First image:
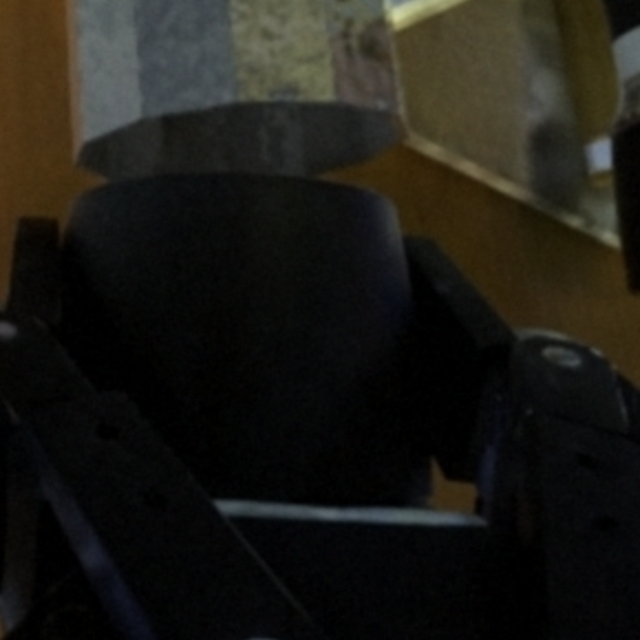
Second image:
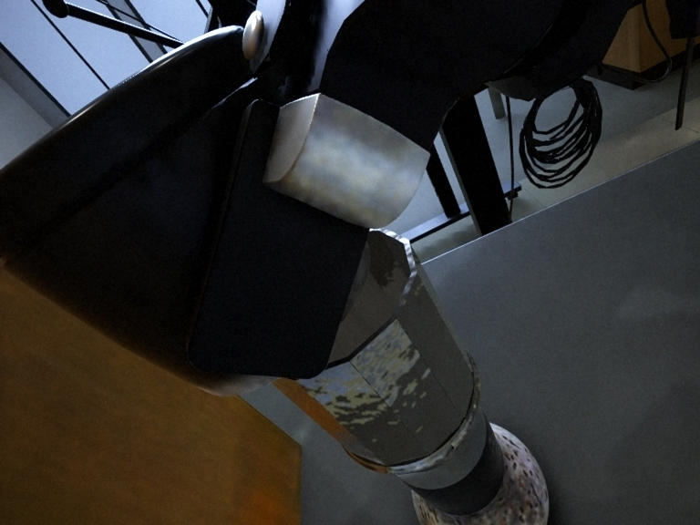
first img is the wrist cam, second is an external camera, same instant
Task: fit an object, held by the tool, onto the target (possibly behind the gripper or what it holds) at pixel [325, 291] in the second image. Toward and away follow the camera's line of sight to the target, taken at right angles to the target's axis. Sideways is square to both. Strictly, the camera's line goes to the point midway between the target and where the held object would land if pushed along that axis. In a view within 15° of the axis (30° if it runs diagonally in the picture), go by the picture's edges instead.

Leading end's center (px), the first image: (226, 207)
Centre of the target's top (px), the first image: (237, 153)
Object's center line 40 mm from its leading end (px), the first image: (227, 467)
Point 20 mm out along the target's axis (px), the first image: (250, 283)
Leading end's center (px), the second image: (281, 302)
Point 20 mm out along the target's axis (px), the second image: (281, 234)
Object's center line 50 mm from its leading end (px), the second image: (110, 122)
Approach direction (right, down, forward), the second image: [0.46, 0.69, 0.56]
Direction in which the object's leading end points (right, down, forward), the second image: [0.53, 0.70, 0.49]
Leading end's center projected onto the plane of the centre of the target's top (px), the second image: (295, 317)
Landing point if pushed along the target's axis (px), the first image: (223, 170)
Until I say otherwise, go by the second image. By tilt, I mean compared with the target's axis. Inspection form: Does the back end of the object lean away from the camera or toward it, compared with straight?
The back end leans 5° away from the camera.
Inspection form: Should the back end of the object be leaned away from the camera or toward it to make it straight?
The back end should be leaned 5° toward the camera.
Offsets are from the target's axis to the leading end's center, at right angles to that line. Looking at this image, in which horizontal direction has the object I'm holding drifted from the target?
To the left.
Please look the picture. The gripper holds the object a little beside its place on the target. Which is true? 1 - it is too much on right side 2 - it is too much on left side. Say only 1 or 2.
2
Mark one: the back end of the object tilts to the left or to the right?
left
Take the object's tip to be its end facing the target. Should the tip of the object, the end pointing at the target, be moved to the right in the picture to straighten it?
No
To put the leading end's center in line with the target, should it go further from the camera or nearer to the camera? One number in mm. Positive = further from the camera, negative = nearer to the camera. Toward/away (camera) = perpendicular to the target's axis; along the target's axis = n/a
0.6
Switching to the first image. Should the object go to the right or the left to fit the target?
It should go to the right.
